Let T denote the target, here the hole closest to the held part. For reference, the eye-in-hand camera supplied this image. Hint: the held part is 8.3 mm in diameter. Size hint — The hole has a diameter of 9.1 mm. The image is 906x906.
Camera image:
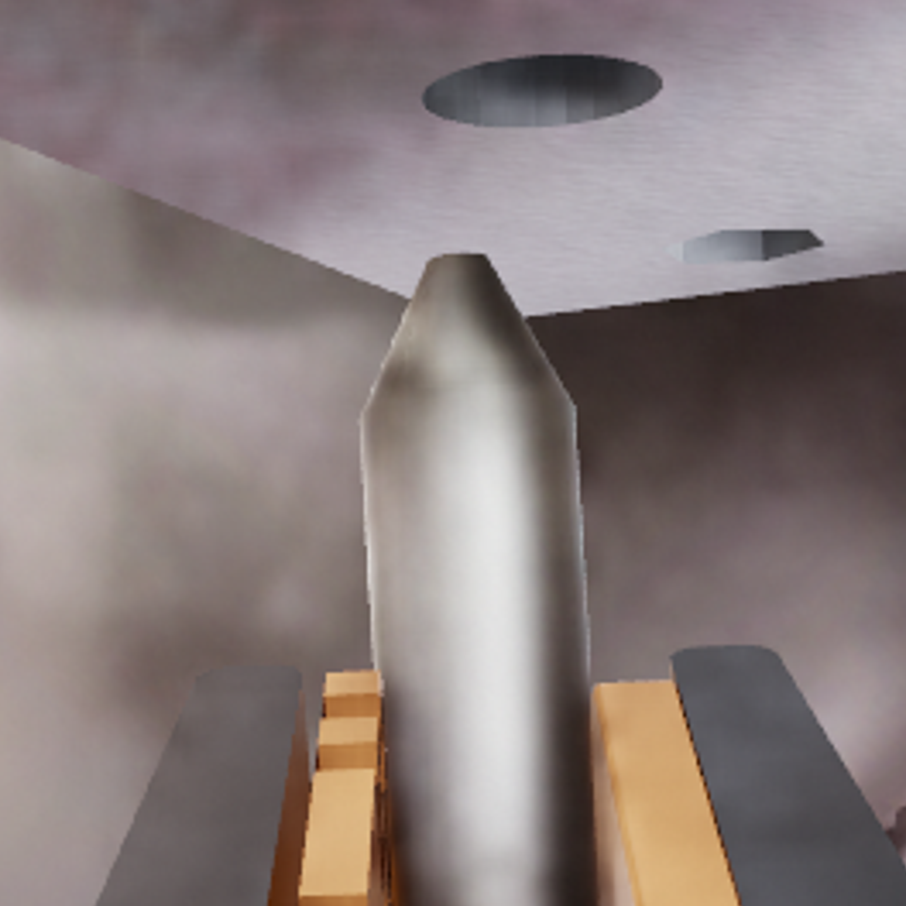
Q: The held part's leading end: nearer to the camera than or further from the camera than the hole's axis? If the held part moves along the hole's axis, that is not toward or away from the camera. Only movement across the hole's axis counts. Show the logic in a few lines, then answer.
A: Leading end at [457, 259], hole at [541, 93]
Gap along the axis ≈ 5.7 mm
Pushed straight in, it lands at [451, 115]
Its miss has a component of 16.9 px further from the camera
Scale that way ≈ 7.6 px/mm
Offset = 16.9 / 7.6 = 2.2 mm
=> Further

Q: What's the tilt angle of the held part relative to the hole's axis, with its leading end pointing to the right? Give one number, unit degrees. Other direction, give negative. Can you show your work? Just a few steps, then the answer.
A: Leading end at [457, 259]
20 mm back along its center line: [488, 770]
If it were straight, that would be at [480, 770]
The difference has a component of 7.5 px to the right
At about 25.74 px/mm, that's 7.5 / 25.74 = 0.3 mm
Its tail end leans asin(0.3 / 20) = 1° that way, so its leading end points to the left
=> -1
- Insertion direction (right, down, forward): [-0.04, -1.00, 0.02]
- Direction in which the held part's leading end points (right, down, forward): [-0.06, -1.00, 0.03]
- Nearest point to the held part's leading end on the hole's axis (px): [548, 242]
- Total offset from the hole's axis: 4.2 mm
